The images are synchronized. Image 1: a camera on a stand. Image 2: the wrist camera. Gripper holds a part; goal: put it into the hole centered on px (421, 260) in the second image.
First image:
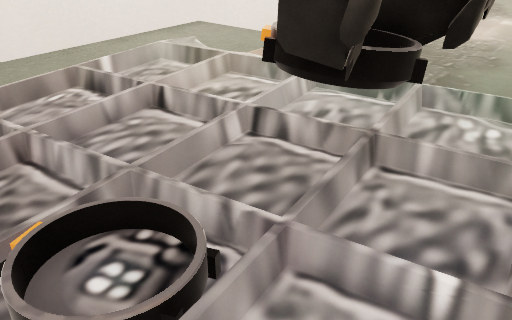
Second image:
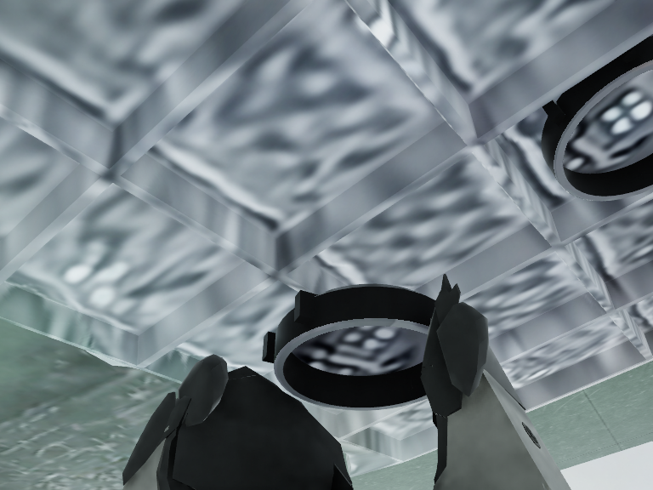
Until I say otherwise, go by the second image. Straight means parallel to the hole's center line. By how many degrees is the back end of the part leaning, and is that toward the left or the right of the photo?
7°, toward the left.

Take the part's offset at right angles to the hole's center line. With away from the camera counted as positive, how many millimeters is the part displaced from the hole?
-14.8 mm

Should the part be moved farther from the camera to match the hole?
Yes

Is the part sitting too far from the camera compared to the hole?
No

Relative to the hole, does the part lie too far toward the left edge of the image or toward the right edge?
It lies too far toward the left edge.
